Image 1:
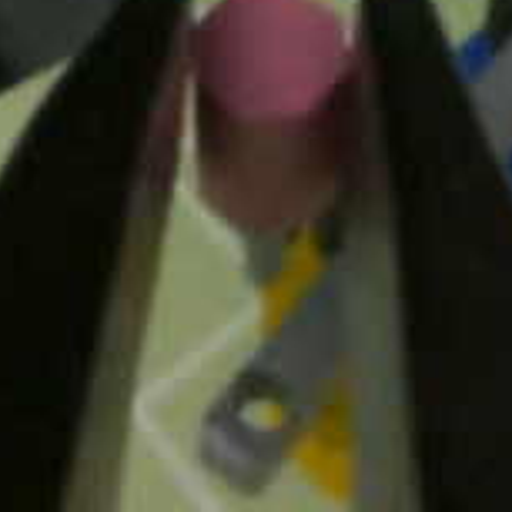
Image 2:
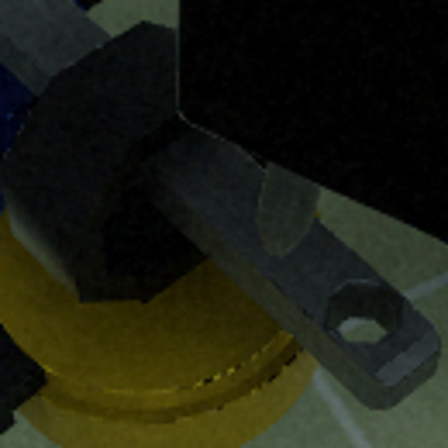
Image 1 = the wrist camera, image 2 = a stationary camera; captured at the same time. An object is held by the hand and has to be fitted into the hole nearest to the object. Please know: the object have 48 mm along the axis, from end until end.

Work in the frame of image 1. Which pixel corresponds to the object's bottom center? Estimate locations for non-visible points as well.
[263, 283]
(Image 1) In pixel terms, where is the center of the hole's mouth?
[263, 398]
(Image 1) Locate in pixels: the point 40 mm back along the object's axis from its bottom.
[268, 94]
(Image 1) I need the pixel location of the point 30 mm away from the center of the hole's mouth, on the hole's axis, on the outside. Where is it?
[267, 243]
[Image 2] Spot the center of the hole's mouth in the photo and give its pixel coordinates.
[363, 312]
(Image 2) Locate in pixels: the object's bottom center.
[276, 248]
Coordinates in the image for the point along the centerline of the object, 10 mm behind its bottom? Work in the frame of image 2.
[292, 186]
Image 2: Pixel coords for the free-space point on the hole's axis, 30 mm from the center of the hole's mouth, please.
[387, 119]
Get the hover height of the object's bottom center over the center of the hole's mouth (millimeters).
9 mm
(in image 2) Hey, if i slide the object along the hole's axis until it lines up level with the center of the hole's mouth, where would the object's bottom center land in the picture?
[275, 300]
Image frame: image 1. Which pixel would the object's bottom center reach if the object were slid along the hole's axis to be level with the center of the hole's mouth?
[262, 327]
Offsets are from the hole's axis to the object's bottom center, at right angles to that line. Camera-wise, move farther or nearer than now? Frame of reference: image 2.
Nearer
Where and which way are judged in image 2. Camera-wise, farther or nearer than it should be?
Farther
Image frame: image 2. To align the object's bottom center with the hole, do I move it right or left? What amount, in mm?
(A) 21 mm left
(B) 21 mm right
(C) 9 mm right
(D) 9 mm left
C
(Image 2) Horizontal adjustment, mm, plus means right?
9 mm
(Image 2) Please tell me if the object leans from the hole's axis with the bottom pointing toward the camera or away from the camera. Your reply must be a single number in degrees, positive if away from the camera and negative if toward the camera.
1
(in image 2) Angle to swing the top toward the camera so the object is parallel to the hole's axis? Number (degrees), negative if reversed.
-1
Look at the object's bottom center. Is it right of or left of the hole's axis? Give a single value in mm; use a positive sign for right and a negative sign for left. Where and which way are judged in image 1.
0
